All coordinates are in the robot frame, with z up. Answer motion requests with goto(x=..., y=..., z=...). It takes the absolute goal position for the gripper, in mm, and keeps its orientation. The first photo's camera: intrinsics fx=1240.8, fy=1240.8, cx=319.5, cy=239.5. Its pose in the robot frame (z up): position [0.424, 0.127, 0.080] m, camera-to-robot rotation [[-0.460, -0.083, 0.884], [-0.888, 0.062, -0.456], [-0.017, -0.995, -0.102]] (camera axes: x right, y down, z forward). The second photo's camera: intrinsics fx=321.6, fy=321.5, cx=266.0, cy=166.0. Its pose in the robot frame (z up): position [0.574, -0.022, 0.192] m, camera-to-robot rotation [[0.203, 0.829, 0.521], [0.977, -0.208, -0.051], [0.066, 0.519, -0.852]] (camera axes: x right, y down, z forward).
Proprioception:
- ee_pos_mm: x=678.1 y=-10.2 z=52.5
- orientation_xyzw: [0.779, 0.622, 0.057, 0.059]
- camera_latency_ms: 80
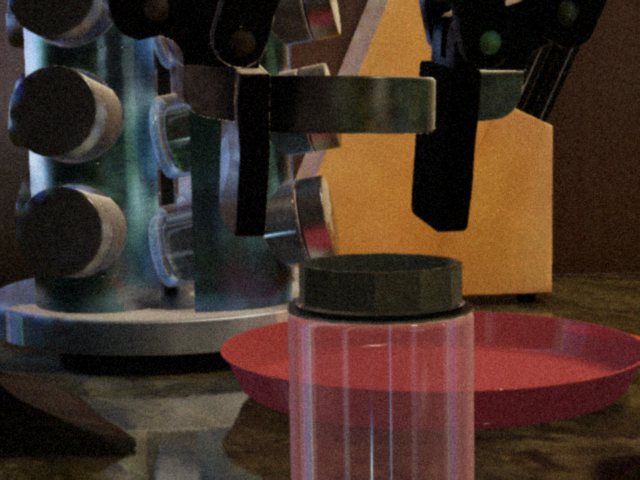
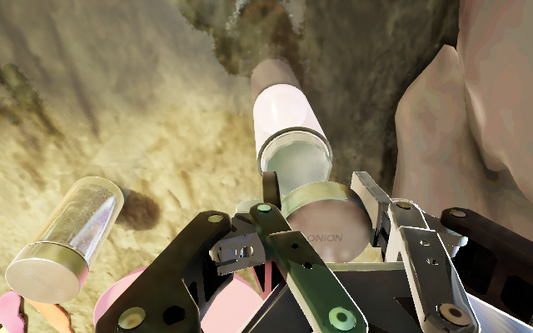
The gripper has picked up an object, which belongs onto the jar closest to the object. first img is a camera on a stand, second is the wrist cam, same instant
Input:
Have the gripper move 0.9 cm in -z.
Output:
goto(x=678.1, y=-10.2, z=43.5)
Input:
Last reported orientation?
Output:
[0.779, 0.622, 0.057, 0.059]
